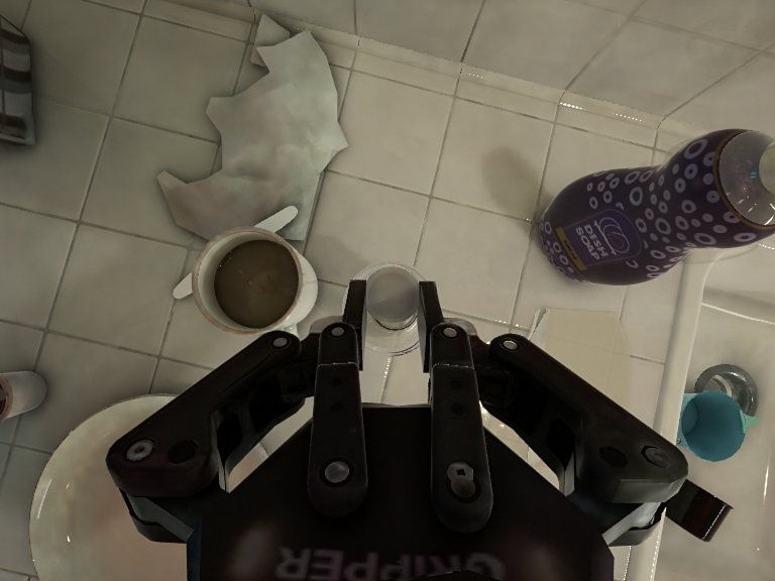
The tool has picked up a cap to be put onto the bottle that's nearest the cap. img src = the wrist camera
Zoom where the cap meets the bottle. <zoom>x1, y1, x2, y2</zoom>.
<zoom>320, 230, 450, 360</zoom>
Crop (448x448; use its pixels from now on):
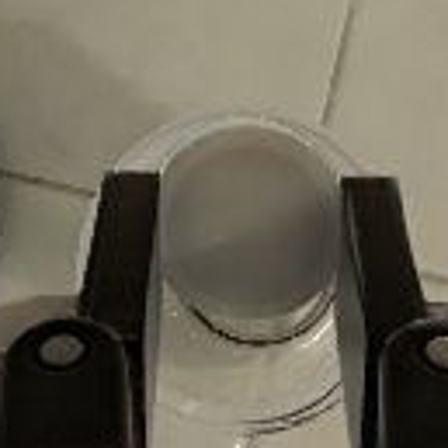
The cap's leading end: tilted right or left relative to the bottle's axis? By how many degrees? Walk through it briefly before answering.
Leading end at x=244, y=211
10 mm back along its center line: x=247, y=223
If it were straight, that would be at x=249, y=206
The difference has a component of 1.9 px left
At about 7.93 px/mm, that's 1.9 / 7.93 = 0.2 mm
Its back end leans asin(0.2 / 10) = 1° that way, so its leading end points right
Answer: Right, 1 deg
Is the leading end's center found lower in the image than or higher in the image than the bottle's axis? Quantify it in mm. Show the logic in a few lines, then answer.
Leading end at x=244, y=211, bottle at x=260, y=263
Gap along the axis ≈ 27.7 mm
Pushed straight on, it lands at x=234, y=221
Its miss has a component of 41.1 px up in the image
Scale that way ≈ 6.53 px/mm
Offset = 41.1 / 6.53 = 6.3 mm
Answer: Higher, 6.3 mm
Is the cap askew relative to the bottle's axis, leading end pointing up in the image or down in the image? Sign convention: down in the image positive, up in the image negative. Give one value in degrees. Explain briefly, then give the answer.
Leading end at x=244, y=211
10 mm back along its center line: x=247, y=223
If it were straight, that would be at x=249, y=206
The difference has a component of 16.5 px down in the image
At about 7.93 px/mm, that's 16.5 / 7.93 = 2.1 mm
Its back end leans asin(2.1 / 10) = 12° that way, so its leading end points up in the image
Answer: -12
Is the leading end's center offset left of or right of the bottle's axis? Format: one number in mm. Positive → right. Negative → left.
-4.0
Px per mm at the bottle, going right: 6.5
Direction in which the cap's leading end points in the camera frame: [-0.02, -0.15, 0.99]
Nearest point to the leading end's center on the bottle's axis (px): x=274, y=258
